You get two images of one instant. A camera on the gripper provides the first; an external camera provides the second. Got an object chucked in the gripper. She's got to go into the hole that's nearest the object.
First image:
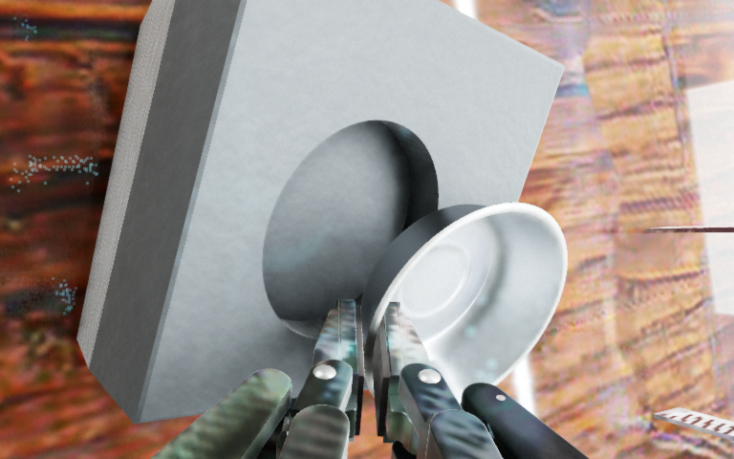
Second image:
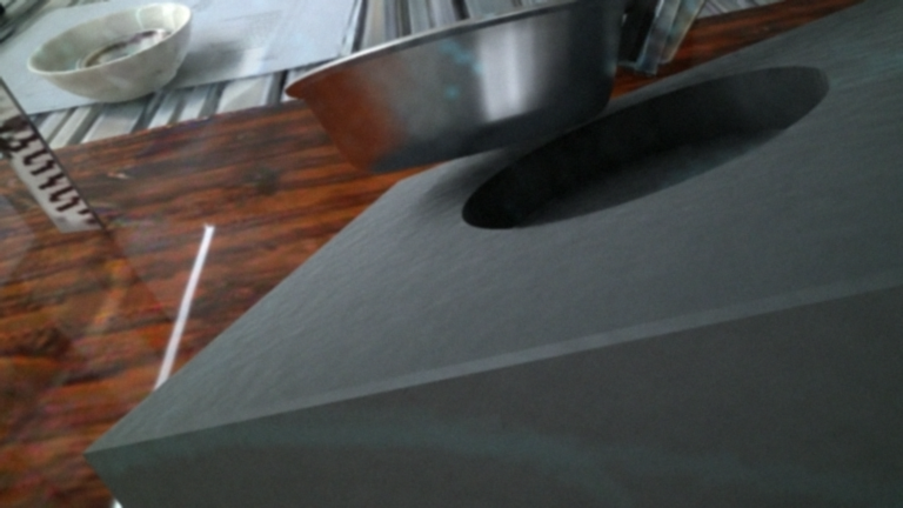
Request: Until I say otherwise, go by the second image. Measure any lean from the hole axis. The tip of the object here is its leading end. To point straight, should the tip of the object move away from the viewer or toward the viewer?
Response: away
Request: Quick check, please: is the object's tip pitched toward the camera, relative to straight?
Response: Yes
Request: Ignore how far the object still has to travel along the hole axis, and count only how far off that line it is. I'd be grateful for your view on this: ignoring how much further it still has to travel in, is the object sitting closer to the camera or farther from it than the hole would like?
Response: farther
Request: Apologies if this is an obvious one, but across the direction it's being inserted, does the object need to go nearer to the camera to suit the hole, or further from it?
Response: nearer
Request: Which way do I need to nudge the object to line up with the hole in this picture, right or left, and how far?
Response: Right, 27 mm
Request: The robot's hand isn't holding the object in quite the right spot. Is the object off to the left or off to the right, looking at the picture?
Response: It's off to the left.
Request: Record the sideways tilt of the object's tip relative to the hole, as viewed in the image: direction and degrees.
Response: Left, 10°
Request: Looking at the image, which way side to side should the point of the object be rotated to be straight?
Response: Right
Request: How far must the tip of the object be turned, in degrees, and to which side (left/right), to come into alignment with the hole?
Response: 10 degrees, right
